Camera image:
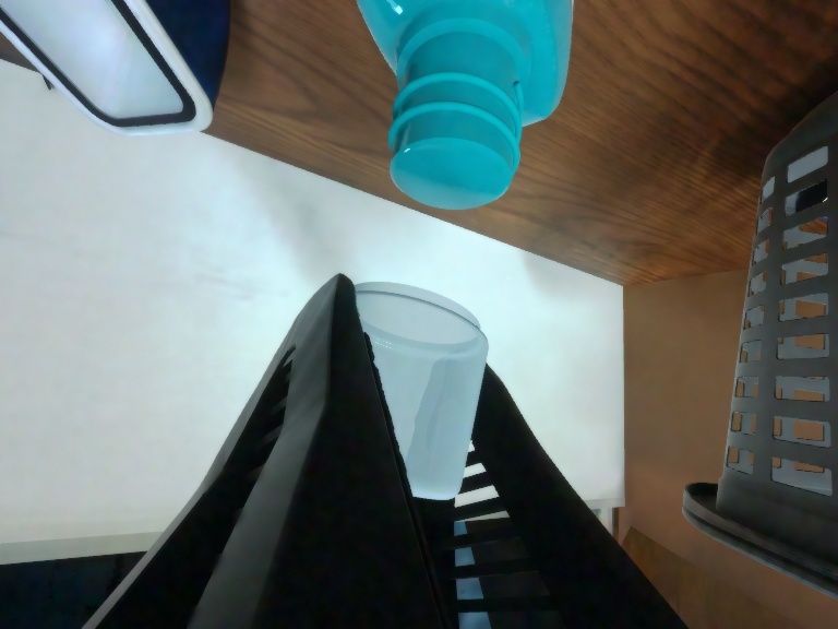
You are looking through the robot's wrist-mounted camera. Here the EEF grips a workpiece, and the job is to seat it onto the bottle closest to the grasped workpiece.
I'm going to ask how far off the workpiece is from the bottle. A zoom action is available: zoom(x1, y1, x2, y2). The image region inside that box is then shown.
zoom(220, 0, 680, 460)
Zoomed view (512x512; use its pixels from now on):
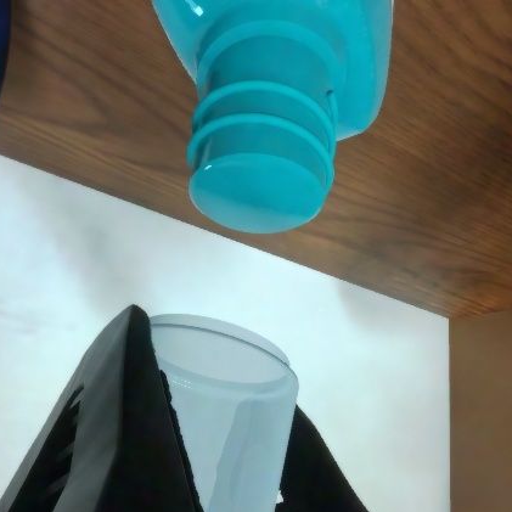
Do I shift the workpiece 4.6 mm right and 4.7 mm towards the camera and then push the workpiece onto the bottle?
No. Swing the workpiece's back end 6.8° right and 12.4° away from the camera, pivoting on its leading end. Then make that move, and push it straight on.
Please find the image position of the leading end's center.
(212, 353)
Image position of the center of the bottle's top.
(254, 203)
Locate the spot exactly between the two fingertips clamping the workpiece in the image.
(195, 374)
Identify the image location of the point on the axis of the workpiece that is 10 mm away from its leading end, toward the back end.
(199, 402)
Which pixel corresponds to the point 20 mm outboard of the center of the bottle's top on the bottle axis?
(243, 301)
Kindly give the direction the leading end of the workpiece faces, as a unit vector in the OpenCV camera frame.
[0.23, -0.90, 0.38]
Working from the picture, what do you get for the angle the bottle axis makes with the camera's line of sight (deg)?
58.7
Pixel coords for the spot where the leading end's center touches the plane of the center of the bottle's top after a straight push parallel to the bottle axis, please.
(230, 213)
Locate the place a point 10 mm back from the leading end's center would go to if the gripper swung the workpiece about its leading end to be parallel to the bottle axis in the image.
(205, 405)
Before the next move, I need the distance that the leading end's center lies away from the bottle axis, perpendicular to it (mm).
6.6
